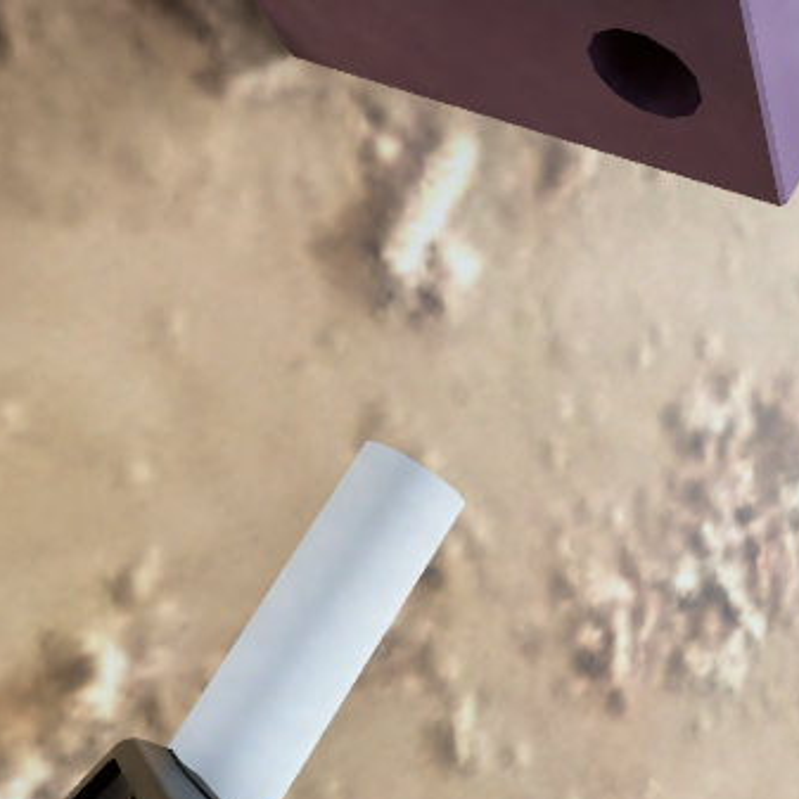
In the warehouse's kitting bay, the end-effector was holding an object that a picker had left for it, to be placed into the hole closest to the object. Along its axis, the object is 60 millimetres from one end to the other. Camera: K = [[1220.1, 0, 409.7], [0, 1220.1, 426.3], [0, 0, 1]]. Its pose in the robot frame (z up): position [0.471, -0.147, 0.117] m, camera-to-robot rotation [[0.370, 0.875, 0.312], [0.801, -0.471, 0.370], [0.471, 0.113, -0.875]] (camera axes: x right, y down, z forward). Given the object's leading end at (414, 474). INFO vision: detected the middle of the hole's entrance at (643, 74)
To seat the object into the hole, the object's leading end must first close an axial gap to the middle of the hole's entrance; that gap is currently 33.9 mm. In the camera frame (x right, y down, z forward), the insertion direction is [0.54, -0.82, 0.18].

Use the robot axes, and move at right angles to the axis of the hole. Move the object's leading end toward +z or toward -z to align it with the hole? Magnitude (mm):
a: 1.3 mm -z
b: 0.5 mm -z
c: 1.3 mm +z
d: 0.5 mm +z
a

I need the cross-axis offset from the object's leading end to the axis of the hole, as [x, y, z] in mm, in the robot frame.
[-1.2, -0.6, -1.3]

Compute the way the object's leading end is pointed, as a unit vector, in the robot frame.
[-0.46, 0.89, -0.04]

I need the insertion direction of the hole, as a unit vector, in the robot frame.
[-0.46, 0.89, 0.00]
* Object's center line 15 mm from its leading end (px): (292, 667)
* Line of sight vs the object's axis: 79°
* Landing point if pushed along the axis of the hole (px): (666, 84)
